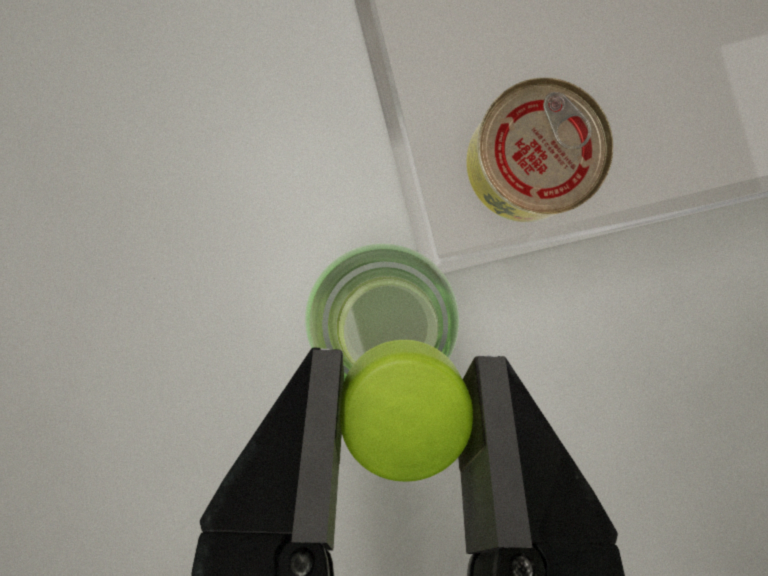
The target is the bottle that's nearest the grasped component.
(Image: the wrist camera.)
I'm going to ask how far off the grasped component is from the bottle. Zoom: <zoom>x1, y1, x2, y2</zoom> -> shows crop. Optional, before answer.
<zoom>210, 190, 570, 550</zoom>
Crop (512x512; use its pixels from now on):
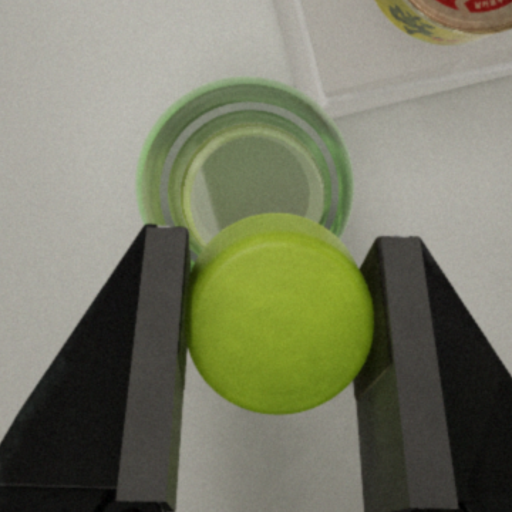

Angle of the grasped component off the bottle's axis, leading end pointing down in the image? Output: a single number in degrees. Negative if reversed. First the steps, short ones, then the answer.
Leading end at (274, 298)
10 mm back along its center line: (279, 322)
If it were straight, that would be at (280, 314)
The difference has a component of 8.7 px down in the image
At about 6.49 px/mm, that's 8.7 / 6.49 = 1.3 mm
Its rear end leans asin(1.3 / 10) = 7° that way, so its leading end points up in the image
Answer: -7

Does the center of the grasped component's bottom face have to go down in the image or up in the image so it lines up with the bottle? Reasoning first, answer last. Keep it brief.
Leading end at (274, 298), bottle at (256, 201)
Gap along the axis ≈ 15.0 mm
Pushed straight on, it lands at (268, 280)
Its miss has a component of 78.9 px down in the image
Scale that way ≈ 5.16 px/mm
Offset = 78.9 / 5.16 = 15.3 mm
Answer: Up

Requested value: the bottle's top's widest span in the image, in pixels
133 px

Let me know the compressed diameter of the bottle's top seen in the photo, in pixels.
131 px

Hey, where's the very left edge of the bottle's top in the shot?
(189, 201)

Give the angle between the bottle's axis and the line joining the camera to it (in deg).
6 degrees
